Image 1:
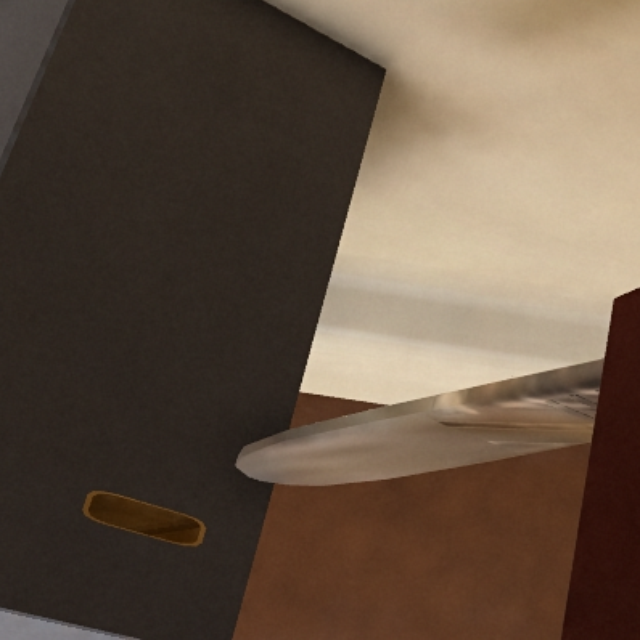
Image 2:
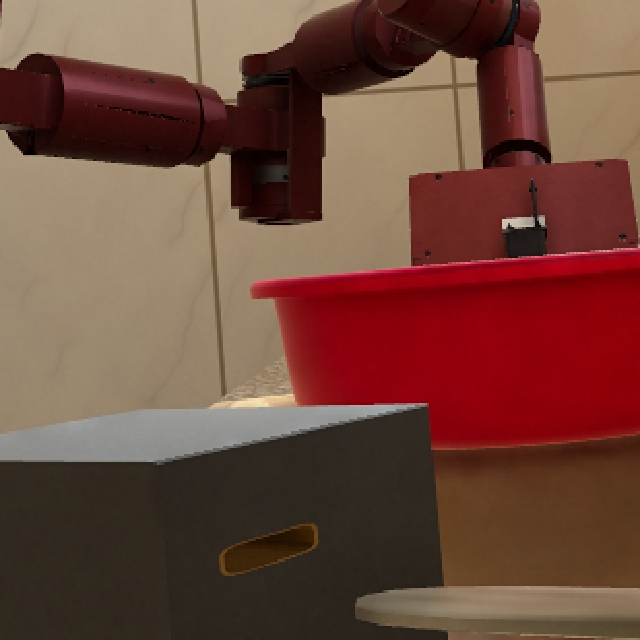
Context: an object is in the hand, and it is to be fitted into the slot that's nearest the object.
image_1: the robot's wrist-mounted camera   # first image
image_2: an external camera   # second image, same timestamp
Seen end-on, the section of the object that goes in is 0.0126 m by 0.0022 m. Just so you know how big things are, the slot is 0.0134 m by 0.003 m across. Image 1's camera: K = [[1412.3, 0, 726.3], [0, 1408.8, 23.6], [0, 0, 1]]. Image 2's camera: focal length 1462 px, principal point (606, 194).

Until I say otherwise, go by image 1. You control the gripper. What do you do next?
Tilt the object's back end 3° further from the camera, pivoting on its leading end. Move the object 3.0 mm toward the bottom of the picture and 4.3 mm nearer to the camera. Then slide it straight in.
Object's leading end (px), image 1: (256, 471)
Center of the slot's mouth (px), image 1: (146, 519)
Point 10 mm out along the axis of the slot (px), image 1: (193, 511)
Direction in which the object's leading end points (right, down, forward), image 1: [-0.71, 0.30, 0.63]
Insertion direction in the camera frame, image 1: [-0.75, 0.29, 0.59]
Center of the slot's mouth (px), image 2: (270, 548)
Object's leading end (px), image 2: (361, 603)
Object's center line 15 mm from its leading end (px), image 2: (481, 607)
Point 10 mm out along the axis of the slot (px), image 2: (338, 552)
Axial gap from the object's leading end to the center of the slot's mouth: 15.4 mm
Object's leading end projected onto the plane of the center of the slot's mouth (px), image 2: (255, 595)
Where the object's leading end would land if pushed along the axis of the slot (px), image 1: (180, 485)
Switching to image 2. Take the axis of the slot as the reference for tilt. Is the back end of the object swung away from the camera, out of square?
Yes
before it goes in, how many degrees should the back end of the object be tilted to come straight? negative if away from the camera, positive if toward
+3°
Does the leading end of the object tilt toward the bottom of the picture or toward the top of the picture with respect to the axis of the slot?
Down
